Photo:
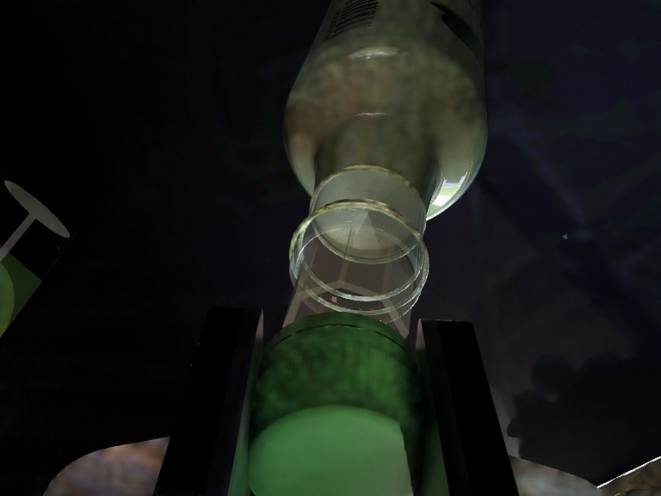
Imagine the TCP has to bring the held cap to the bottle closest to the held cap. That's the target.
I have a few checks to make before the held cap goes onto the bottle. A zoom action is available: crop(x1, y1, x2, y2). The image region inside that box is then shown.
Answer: crop(200, 186, 510, 496)
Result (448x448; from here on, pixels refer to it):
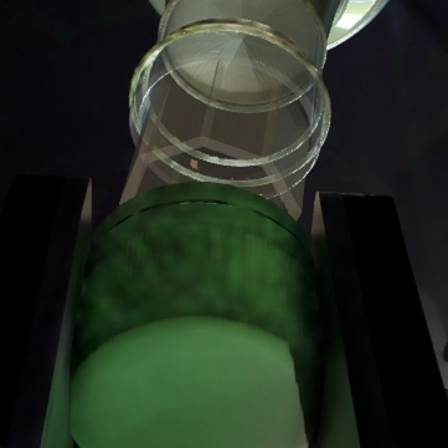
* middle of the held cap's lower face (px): (200, 278)
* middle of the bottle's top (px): (209, 207)
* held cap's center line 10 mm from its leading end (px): (198, 344)
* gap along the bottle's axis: 10.1 mm
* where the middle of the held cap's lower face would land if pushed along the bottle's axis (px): (213, 212)
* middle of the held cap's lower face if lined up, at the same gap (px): (196, 273)
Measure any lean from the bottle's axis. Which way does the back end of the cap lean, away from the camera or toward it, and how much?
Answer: Toward the camera, 8 degrees.
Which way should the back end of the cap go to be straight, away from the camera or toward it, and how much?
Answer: Away from the camera, 8 degrees.
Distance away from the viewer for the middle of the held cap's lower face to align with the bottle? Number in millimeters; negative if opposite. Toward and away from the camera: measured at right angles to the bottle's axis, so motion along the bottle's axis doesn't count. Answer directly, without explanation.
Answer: -0.5
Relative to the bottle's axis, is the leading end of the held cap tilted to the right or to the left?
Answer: left
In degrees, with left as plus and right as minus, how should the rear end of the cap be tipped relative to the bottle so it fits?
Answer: +6°
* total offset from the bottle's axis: 0.8 mm
